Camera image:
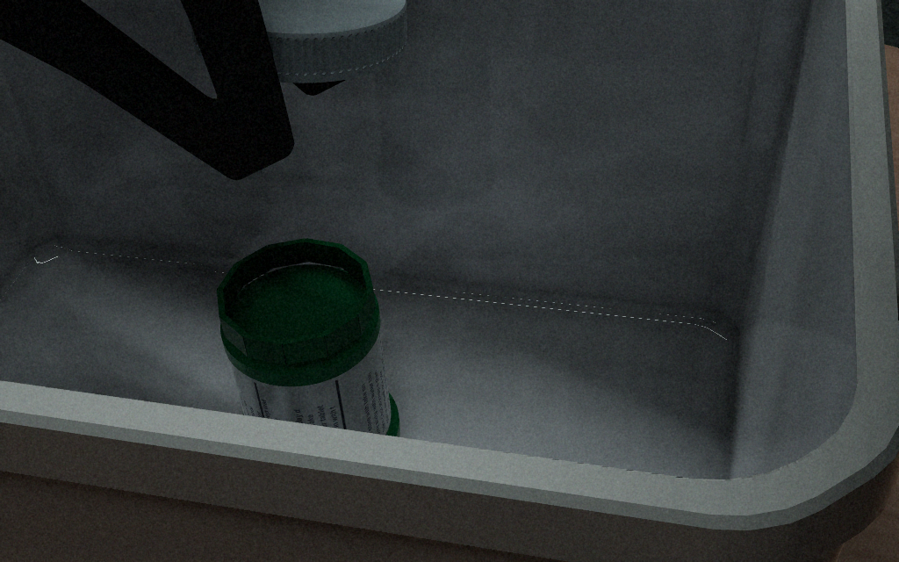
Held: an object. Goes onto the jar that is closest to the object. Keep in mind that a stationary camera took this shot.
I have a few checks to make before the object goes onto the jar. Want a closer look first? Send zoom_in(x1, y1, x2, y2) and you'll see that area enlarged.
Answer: zoom_in(100, 0, 580, 480)
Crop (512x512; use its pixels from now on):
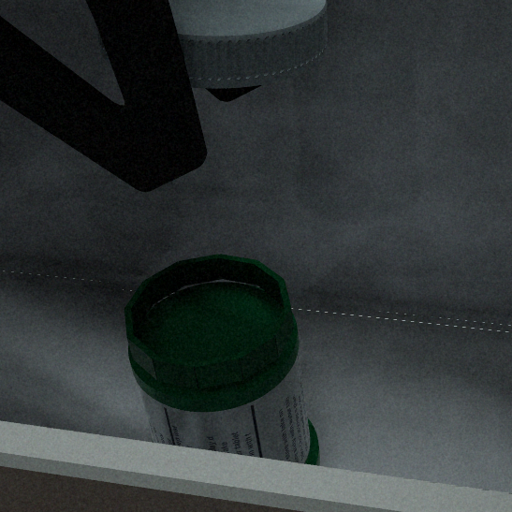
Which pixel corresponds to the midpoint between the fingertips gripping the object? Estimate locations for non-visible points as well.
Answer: (218, 130)
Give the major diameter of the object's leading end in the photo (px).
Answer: 227 px
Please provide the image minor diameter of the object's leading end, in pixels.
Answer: 82 px
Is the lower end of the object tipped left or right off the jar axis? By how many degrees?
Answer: Left, 8.1°
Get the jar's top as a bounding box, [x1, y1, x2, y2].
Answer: [125, 254, 290, 366]
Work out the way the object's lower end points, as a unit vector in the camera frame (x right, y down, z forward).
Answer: [-0.05, 0.84, 0.53]
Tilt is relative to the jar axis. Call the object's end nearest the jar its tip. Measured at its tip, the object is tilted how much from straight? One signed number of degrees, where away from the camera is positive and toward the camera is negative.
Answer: -7.9°
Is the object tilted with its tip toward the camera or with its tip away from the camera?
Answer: It's tilted 7.9° with its tip toward the camera.
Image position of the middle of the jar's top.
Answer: (207, 307)
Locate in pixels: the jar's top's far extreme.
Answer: (199, 255)
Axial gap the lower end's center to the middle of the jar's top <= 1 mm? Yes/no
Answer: No
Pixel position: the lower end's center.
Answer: (213, 44)
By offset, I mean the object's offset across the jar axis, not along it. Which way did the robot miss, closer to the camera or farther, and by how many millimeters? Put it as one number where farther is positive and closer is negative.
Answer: +3.9 mm
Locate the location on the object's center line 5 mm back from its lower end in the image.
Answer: (213, 17)
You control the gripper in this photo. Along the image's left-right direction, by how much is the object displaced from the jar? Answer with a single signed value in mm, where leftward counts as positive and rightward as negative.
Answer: -10.3 mm
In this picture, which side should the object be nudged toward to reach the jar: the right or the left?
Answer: It should be nudged toward the left.
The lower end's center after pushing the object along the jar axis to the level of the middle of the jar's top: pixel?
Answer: (253, 287)
